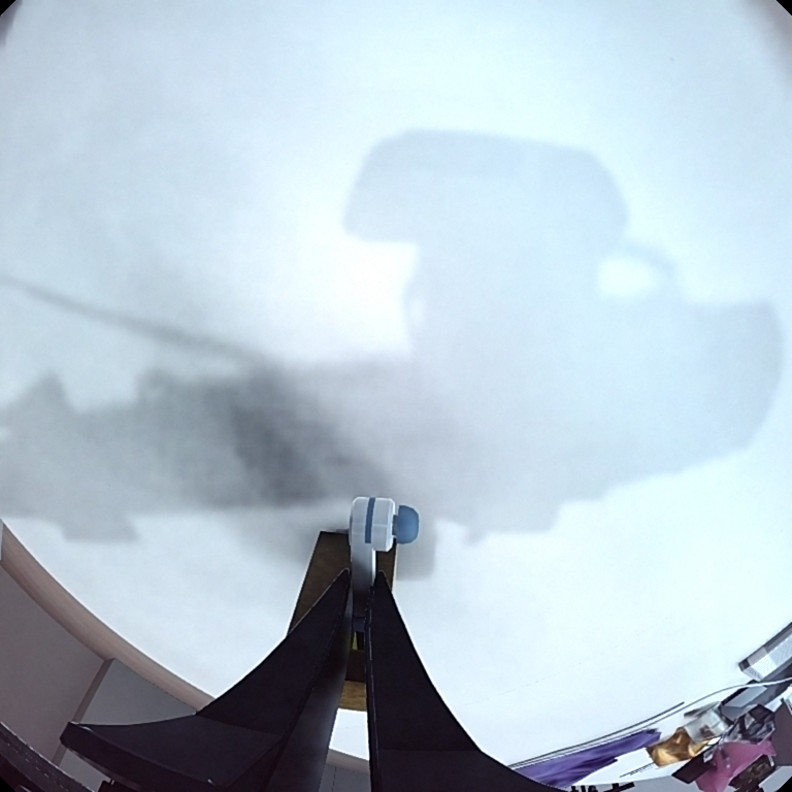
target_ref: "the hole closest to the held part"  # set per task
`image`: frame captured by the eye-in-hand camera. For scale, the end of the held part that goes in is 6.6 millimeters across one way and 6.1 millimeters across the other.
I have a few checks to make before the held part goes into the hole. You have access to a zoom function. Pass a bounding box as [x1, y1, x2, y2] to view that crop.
[290, 520, 440, 670]
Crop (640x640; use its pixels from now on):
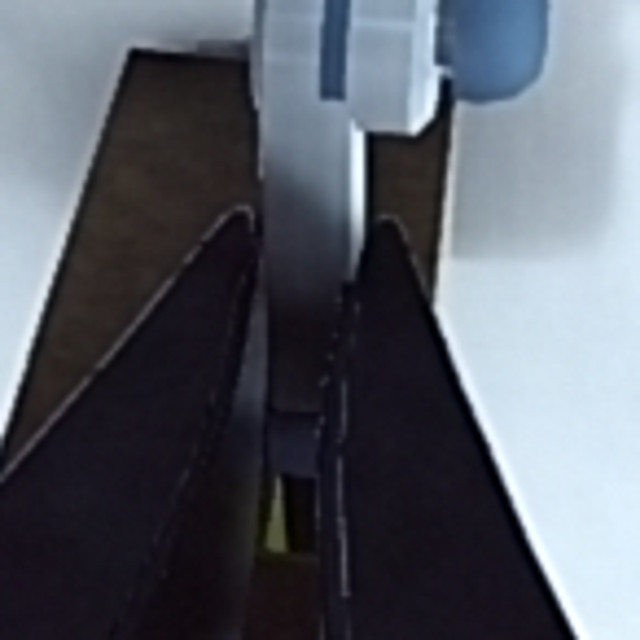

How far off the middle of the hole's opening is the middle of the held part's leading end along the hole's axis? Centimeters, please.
0.77 cm

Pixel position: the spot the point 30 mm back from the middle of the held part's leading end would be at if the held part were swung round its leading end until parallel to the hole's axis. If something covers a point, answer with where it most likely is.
(307, 179)

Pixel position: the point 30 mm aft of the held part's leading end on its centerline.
(320, 100)

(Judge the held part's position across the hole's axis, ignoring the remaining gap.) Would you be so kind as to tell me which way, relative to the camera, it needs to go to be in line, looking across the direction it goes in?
Toward the camera

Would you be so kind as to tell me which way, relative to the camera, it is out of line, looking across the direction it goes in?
Away from the camera

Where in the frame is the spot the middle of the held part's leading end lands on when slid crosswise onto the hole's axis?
(315, 461)

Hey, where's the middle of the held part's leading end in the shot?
(319, 449)

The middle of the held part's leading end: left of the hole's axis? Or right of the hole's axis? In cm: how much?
Right, 0.03 cm

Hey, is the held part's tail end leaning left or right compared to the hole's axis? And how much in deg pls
Right, 1.9°

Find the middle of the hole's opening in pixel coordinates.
(318, 513)

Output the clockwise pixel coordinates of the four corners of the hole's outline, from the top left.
(278, 468), (371, 477), (360, 559), (264, 549)

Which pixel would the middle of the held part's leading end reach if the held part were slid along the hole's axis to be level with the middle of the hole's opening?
(322, 502)

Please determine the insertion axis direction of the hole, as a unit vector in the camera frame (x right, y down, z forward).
[-0.03, 0.92, 0.40]

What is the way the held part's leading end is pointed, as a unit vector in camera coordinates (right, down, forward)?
[-0.04, 0.99, 0.15]

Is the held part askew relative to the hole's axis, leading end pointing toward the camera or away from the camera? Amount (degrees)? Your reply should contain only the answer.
Toward, 14.4°

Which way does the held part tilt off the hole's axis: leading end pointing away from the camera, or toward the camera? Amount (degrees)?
Toward, 14.4°
